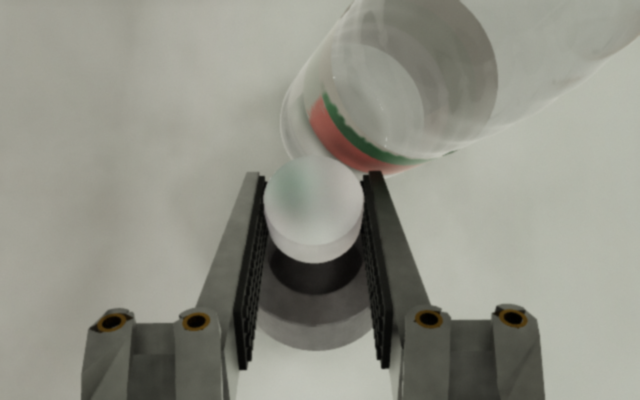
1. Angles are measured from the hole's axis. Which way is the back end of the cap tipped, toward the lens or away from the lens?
Toward the lens
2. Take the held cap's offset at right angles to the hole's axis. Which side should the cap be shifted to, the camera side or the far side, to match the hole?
The camera side, 2 mm.
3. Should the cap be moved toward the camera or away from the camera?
toward the camera
